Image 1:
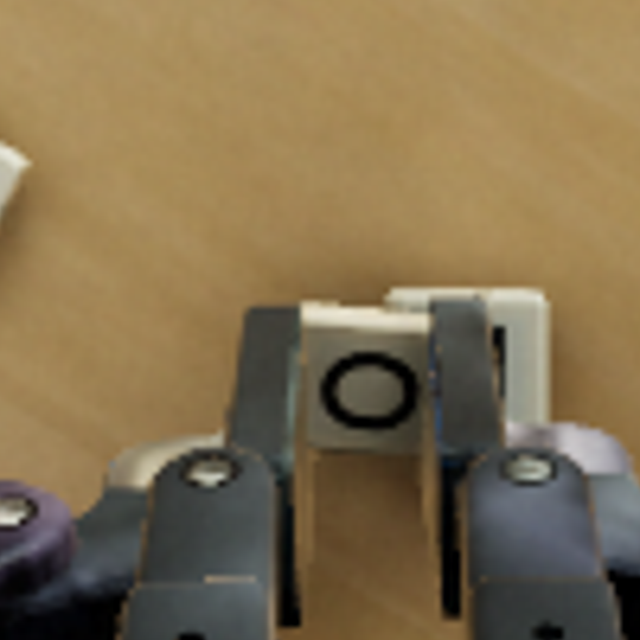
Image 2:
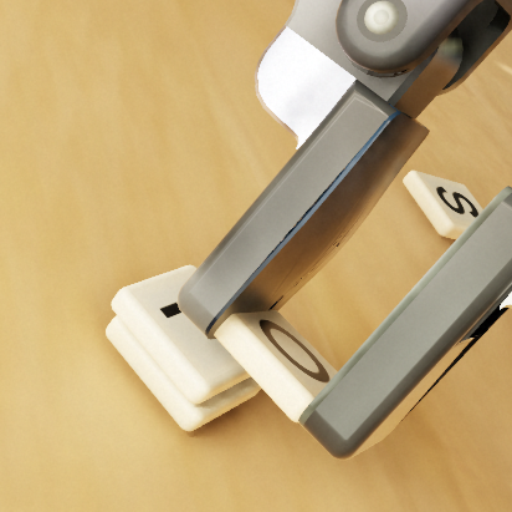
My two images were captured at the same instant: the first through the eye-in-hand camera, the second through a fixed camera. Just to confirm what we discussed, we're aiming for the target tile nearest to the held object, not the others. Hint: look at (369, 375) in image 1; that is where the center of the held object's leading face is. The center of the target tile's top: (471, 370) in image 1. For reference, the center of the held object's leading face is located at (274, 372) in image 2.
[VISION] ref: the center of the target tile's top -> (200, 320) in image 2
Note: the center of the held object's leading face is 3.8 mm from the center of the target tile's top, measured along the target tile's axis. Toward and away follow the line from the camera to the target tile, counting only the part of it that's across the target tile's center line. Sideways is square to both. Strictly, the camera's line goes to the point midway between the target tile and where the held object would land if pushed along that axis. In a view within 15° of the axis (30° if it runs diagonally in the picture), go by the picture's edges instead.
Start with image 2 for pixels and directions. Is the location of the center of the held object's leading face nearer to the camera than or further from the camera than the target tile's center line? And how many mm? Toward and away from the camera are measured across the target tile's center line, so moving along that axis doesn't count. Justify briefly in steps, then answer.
Image 2: leading end at (274, 372), target tile at (200, 320)
Image 1: leading end at (369, 375), target tile at (471, 370)
Let g be the gap along the axis, d the offset away from image 2's camera, and s the offset to the right in image 2
s ≈ 12.0 mm
In image 2 it looks 1.1 mm out along the axis: 0.83 g + 0.56 d - 0.03 s = 1.1
In image 1 it looks 1.5 mm out along the axis: 0.22 g + 0.93 d + 0.29 s = 1.5
Solving: g = 3.8 mm, d = -3.0 mm
=> 3.0 mm nearer
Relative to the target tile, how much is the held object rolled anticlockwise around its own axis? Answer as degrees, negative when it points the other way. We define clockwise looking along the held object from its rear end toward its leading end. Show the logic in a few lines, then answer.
Across its leading end, its midline runs from (229, 323) to (324, 426)
Matched to the target tile, that would run from (225, 323) to (328, 425)
So it's rolled about 8° clockwise
=> -8
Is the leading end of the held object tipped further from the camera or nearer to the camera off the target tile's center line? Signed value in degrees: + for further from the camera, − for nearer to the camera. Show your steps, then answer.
If it were straight, the held object would be seen about 56° from end-on
It's seen about 73° from end-on
Its rear end leans 73 - 56 = 17° further from the camera, so its leading end points nearer to the camera
=> -17
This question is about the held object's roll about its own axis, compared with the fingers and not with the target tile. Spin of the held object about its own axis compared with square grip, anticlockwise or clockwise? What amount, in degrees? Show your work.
Across its leading end, its midline runs from (229, 323) to (324, 426)
Square in the fingers, that would run from (225, 323) to (327, 425)
So it's rolled about 7° clockwise
=> 7° clockwise
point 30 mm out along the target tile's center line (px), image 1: (466, 431)
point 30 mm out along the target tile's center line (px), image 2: (326, 169)
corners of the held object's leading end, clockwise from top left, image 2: (196, 319), (258, 327), (351, 424), (294, 427)
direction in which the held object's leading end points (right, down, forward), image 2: [-0.57, 0.78, 0.27]
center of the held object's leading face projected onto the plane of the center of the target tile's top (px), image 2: (259, 389)
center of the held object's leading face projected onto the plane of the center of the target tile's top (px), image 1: (371, 368)
